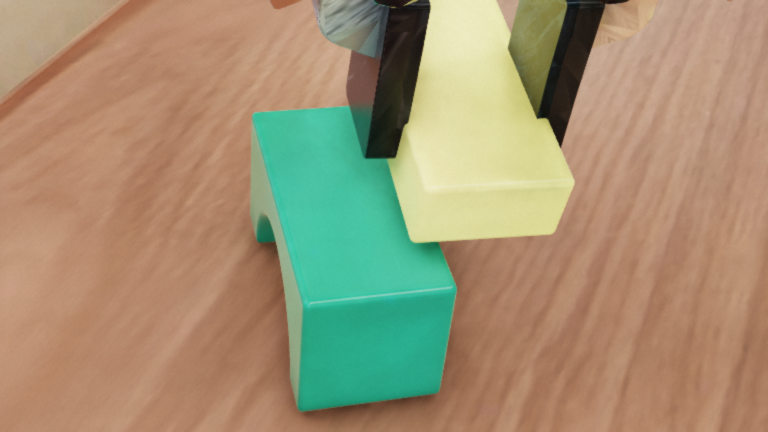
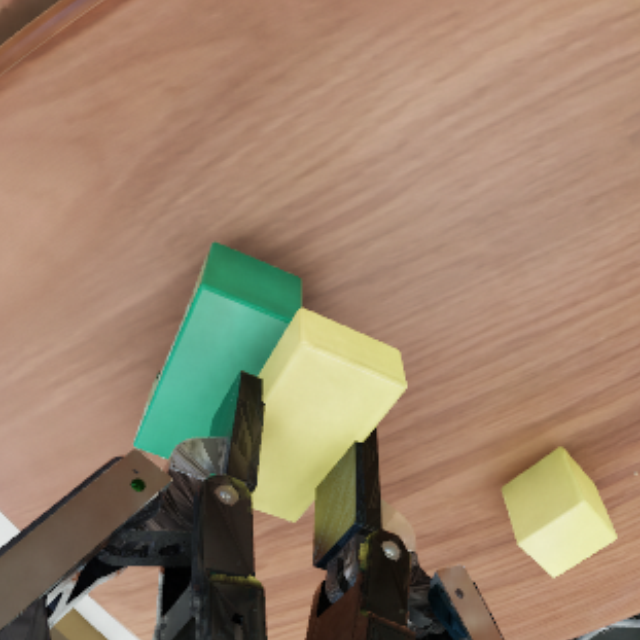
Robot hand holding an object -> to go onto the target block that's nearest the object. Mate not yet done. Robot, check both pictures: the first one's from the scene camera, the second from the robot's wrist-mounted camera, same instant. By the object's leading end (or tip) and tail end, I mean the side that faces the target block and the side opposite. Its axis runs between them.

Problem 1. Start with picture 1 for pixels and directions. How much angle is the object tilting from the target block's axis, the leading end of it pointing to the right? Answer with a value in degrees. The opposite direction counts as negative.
-3
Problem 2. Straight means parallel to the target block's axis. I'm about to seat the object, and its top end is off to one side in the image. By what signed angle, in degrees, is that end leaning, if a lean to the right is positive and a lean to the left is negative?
3°
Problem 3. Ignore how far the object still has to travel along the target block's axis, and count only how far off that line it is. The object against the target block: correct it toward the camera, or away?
toward the camera
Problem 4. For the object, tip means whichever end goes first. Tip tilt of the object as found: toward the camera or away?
As found, the tip is tilted 6° away from the camera.
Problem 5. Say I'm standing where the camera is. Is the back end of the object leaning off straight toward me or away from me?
Toward
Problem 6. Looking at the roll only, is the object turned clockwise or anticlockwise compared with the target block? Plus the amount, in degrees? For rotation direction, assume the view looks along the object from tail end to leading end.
1° clockwise
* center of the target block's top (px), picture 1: (346, 192)
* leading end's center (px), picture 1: (446, 132)
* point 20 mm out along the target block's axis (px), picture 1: (353, 109)
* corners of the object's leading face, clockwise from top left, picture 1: (351, 41), (476, 39), (555, 236), (410, 246)
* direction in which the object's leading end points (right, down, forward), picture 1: [-0.13, 0.69, 0.72]
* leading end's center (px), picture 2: (297, 406)
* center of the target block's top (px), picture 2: (210, 391)
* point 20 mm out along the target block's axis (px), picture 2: (201, 435)
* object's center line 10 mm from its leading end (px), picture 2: (296, 432)
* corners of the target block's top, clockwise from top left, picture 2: (200, 283), (304, 326), (218, 479), (129, 446)
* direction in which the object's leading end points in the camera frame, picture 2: [0.09, -0.67, 0.74]
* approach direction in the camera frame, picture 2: [0.07, -0.58, 0.81]
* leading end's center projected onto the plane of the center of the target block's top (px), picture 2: (297, 395)
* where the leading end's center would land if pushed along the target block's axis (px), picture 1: (443, 153)
